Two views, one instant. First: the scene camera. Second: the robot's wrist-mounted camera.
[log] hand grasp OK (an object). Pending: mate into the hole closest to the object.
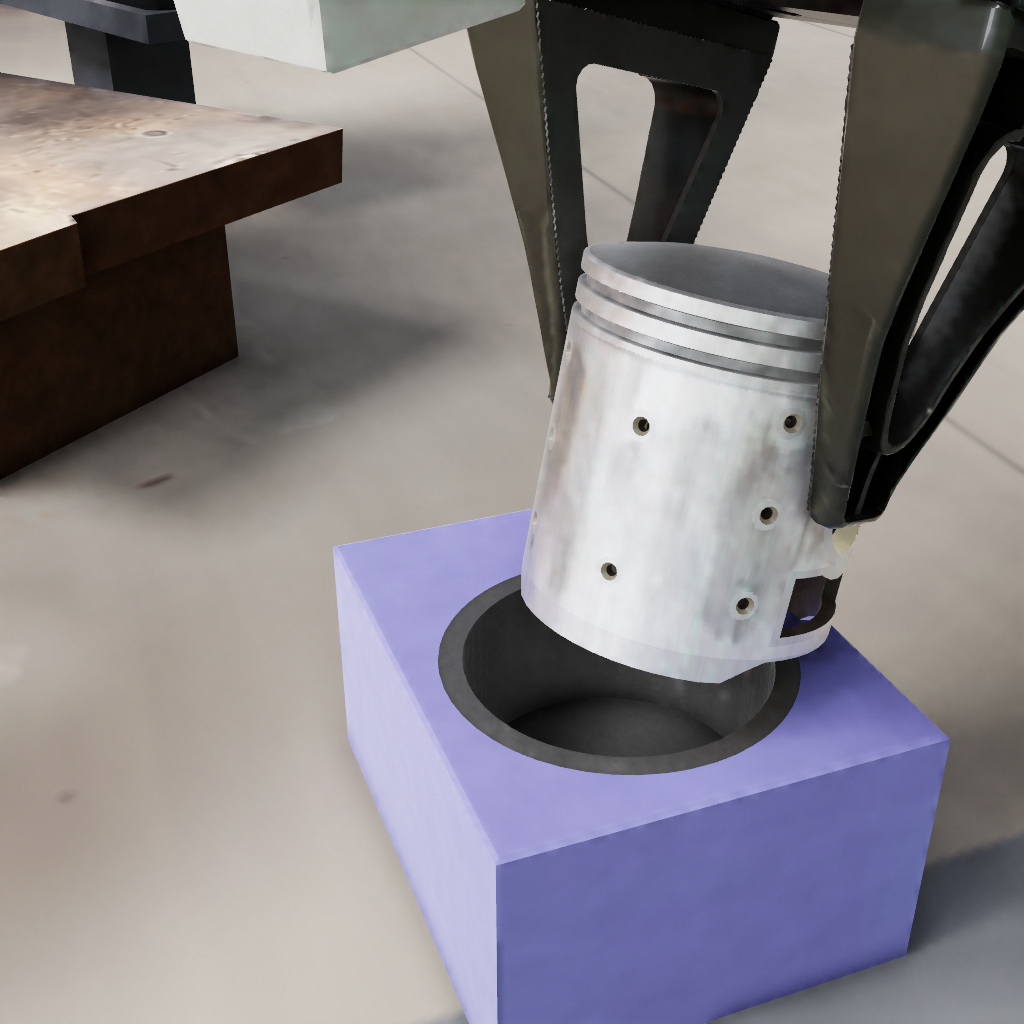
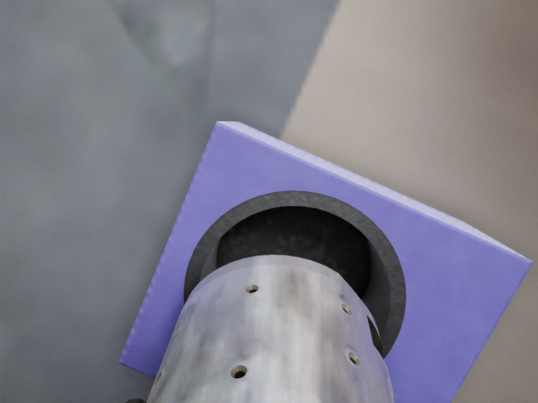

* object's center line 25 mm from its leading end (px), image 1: [702, 476]
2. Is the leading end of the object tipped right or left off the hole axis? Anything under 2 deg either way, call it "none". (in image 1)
left
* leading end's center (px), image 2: [276, 340]
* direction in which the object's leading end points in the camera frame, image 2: [0.06, -0.41, 0.91]
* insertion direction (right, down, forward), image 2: [0.05, -0.18, 0.98]
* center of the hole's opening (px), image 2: [293, 300]
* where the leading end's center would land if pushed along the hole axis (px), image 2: [277, 326]
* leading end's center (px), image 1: [670, 609]
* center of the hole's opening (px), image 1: [617, 655]
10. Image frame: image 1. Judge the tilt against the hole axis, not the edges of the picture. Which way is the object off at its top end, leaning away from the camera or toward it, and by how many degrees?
Away from the camera, 10.4°
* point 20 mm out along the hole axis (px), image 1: [622, 558]
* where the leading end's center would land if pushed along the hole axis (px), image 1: [667, 646]
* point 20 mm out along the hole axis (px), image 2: [293, 333]
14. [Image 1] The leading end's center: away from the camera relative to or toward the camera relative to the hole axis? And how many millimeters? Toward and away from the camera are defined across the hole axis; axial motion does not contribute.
3.8 mm away
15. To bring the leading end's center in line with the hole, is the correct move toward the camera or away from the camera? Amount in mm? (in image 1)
3.8 mm toward
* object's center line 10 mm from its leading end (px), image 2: [275, 367]
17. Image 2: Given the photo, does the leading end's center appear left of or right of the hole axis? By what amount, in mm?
4.2 mm left
